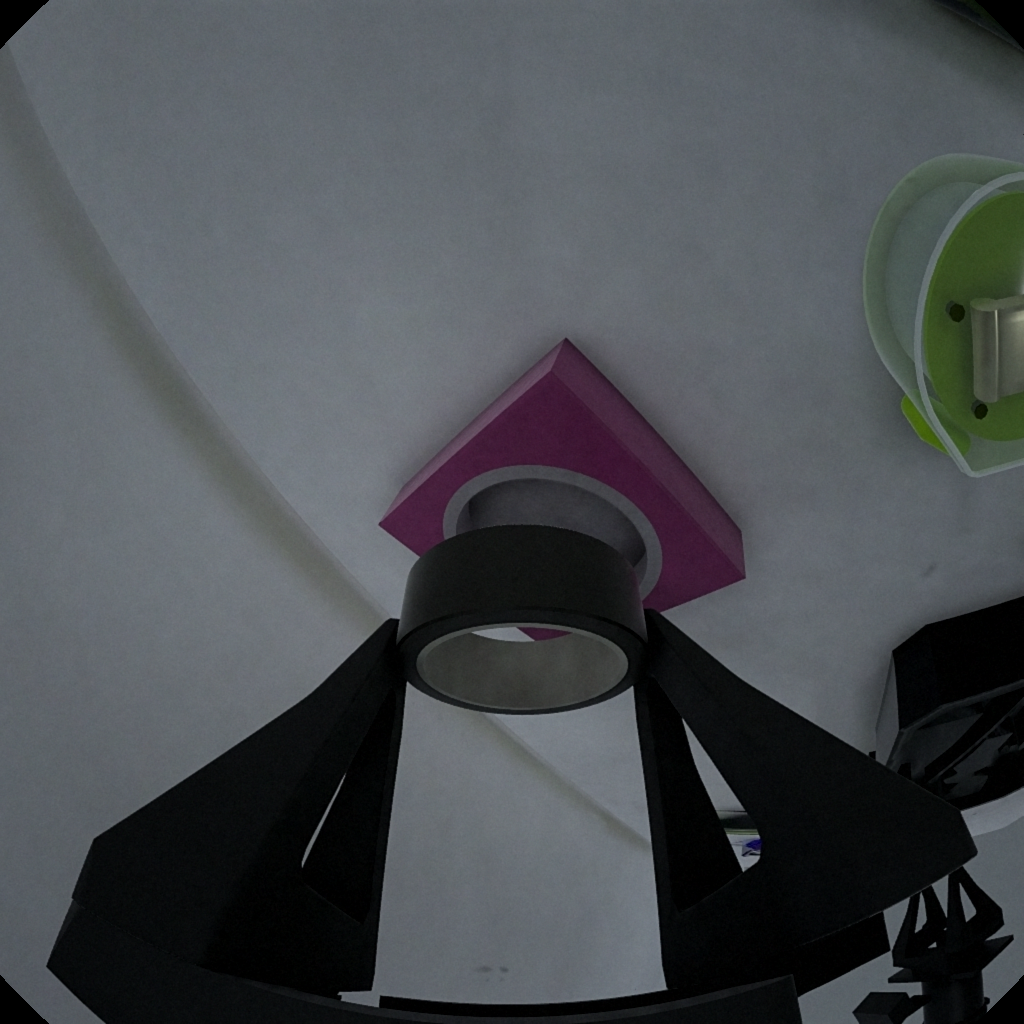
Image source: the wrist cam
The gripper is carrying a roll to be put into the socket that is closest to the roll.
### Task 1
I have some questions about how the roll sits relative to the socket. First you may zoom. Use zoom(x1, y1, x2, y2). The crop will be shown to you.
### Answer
zoom(340, 250, 820, 730)
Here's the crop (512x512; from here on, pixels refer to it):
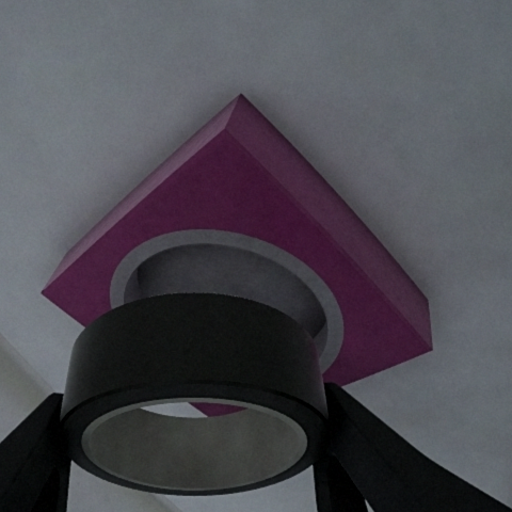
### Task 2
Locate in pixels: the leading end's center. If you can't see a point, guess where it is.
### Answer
(194, 373)
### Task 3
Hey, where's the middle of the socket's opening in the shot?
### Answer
(222, 325)
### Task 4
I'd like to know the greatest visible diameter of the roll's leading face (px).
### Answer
247 px
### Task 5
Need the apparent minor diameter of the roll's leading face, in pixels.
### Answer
138 px
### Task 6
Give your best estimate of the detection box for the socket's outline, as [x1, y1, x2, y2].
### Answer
[123, 243, 327, 387]
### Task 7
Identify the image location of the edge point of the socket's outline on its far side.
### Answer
(205, 381)
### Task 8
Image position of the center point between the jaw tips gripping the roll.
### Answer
(192, 412)
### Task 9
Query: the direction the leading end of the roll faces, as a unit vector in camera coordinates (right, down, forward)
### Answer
[0.02, -0.73, 0.69]
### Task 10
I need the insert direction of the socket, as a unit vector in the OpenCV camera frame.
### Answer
[0.26, -0.67, 0.69]
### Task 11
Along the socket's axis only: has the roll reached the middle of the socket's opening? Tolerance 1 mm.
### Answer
no
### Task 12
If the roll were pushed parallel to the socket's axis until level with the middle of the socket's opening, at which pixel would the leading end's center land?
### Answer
(220, 291)
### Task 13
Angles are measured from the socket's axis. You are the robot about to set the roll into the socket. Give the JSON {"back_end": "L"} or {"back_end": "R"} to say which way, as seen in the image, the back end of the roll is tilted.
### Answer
{"back_end": "R"}
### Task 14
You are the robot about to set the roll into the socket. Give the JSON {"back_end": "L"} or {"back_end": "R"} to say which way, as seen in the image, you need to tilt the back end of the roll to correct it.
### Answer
{"back_end": "L"}
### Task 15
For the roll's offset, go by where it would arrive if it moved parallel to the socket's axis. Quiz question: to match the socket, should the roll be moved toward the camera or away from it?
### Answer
Away from it
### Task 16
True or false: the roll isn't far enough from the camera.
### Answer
True
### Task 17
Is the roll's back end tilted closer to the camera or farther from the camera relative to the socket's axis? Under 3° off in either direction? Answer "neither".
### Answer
neither
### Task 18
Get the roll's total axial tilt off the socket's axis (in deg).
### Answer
15°
